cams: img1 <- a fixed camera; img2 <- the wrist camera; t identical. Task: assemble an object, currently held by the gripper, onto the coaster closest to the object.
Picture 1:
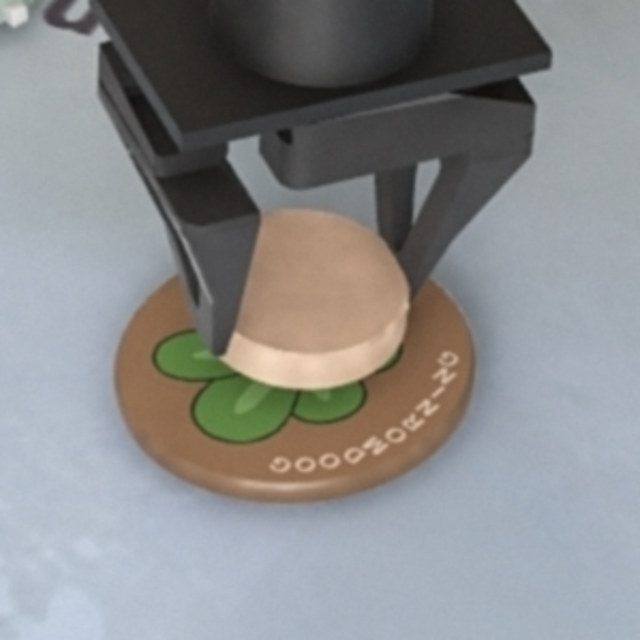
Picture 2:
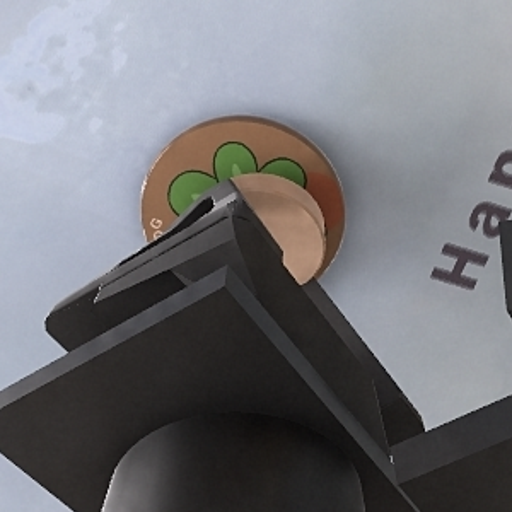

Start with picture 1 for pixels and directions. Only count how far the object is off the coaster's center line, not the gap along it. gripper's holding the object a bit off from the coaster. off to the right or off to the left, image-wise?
to the right
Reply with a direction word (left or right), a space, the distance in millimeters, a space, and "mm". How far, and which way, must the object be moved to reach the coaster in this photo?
left 2.3 mm
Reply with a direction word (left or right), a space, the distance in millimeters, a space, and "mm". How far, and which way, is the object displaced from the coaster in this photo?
right 2.3 mm
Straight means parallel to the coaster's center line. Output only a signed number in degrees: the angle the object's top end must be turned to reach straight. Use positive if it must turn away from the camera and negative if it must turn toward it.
2.6
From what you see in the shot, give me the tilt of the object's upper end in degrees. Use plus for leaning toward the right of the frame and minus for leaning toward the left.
6.3°
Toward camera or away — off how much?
9.6 mm away from the camera.
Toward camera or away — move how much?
9.6 mm toward the camera.
